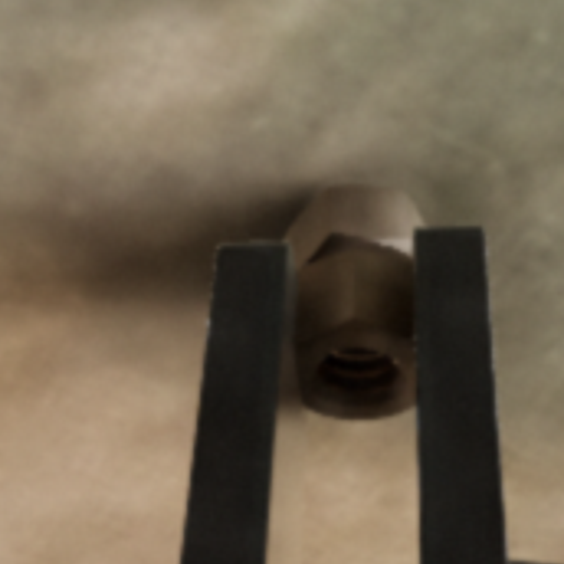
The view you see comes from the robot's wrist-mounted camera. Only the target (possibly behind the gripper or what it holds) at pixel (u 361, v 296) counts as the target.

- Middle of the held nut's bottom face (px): (359, 297)
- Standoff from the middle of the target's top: 3.7 mm
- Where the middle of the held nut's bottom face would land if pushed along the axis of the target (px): (358, 270)
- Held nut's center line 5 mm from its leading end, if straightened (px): (362, 335)
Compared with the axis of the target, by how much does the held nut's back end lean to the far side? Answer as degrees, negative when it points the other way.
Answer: 11
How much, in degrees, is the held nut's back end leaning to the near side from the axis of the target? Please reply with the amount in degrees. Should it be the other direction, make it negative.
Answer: -11
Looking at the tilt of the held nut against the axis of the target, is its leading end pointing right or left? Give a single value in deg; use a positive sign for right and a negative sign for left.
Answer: 4
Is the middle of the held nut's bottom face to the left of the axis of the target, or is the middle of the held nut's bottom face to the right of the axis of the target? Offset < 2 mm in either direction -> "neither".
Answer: neither
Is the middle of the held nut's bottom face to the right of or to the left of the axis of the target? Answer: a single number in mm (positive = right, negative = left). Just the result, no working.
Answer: -0.2
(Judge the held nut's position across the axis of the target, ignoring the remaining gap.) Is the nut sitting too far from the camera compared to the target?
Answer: No
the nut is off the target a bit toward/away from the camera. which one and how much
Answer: toward, 3.3 mm
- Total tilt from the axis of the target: 12 degrees
